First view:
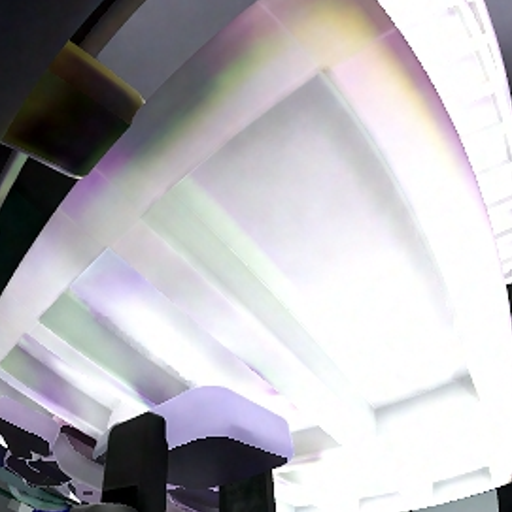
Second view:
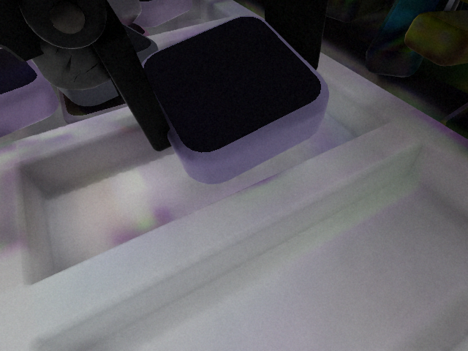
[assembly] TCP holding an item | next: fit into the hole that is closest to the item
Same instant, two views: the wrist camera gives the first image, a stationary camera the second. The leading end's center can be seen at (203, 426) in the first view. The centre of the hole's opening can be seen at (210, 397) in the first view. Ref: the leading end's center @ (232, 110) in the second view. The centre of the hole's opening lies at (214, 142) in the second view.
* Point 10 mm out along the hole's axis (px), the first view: (205, 420)
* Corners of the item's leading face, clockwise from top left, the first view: (107, 427), (210, 373), (295, 420), (198, 458)
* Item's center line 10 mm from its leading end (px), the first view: (205, 453)
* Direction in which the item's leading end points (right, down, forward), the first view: [-0.05, -0.70, 0.71]
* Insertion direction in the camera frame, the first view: [0.22, -0.69, 0.69]
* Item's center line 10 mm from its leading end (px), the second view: (229, 89)
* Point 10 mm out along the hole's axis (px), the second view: (212, 121)
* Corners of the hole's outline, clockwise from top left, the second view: (17, 166), (310, 68), (392, 121), (26, 286)
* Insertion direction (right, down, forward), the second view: [0.03, 0.68, 0.73]
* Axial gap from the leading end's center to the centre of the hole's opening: 16 mm
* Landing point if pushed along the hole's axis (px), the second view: (233, 146)
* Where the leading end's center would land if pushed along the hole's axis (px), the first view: (212, 387)

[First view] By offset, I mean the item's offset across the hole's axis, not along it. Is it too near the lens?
Yes

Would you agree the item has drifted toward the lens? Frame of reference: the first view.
Yes

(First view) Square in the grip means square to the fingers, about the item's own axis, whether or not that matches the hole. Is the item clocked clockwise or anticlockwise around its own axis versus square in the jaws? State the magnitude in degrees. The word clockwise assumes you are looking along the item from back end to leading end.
1° clockwise

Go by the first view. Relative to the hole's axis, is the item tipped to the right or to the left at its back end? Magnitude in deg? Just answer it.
16° right

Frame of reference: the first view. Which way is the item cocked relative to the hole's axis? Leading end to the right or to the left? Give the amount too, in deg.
16° left

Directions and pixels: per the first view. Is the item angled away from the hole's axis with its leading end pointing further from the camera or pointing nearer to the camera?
Further

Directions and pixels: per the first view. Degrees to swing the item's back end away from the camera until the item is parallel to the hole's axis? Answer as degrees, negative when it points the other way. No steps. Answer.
+2

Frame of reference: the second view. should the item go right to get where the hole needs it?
no

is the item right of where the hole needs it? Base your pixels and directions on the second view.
yes
